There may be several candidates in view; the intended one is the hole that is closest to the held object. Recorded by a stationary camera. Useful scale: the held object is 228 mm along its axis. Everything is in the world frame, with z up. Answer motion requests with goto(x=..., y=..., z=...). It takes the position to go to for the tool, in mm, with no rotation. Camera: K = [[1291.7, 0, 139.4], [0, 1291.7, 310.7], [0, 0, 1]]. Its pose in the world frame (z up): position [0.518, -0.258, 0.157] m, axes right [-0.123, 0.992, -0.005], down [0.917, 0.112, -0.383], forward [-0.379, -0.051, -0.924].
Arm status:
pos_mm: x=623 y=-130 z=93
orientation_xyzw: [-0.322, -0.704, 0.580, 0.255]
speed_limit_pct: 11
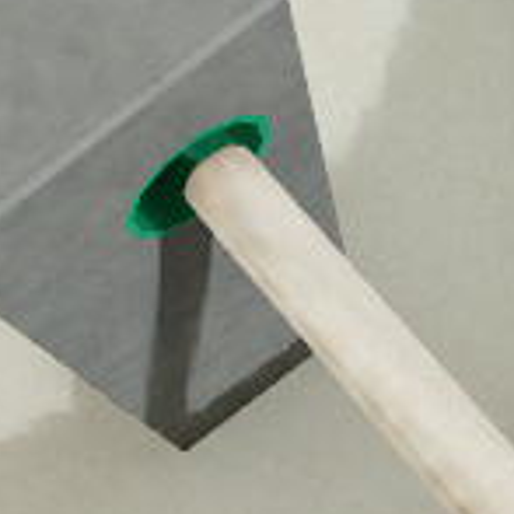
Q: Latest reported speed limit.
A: 11%
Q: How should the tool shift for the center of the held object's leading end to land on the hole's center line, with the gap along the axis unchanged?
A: goto(x=623, y=-130, z=89)
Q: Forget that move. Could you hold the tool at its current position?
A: goto(x=623, y=-130, z=93)
